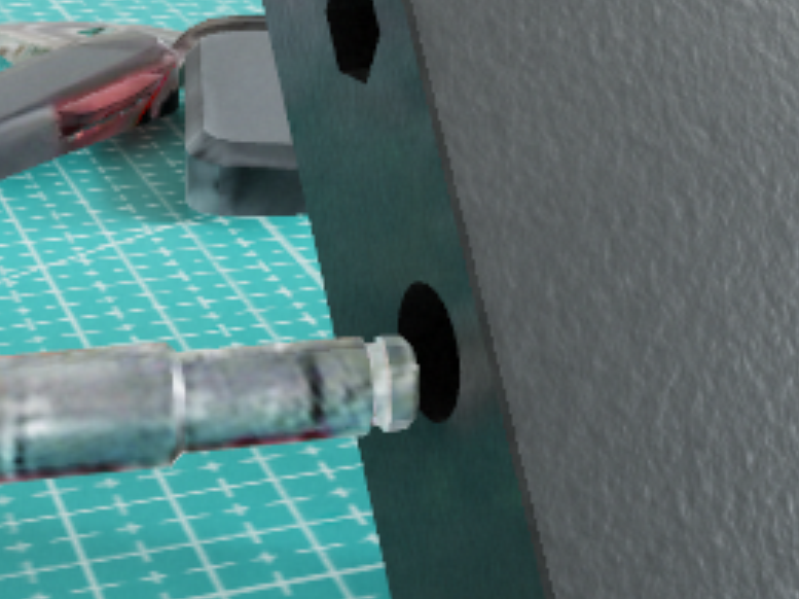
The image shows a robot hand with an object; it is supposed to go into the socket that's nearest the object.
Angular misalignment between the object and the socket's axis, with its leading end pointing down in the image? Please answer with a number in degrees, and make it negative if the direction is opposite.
5

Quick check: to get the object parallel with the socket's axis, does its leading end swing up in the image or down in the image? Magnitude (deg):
5° up

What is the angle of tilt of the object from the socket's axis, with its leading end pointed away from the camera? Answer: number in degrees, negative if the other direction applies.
-12

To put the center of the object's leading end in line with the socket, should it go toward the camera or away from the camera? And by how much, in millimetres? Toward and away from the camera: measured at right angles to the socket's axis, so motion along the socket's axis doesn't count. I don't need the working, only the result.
1 mm toward
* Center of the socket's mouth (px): (428, 352)
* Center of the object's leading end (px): (411, 381)
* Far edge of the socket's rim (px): (400, 357)
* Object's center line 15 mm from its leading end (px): (205, 400)
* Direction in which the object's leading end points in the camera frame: [0.96, -0.02, 0.27]
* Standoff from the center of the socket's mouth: 1 mm
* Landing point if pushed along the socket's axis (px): (428, 377)
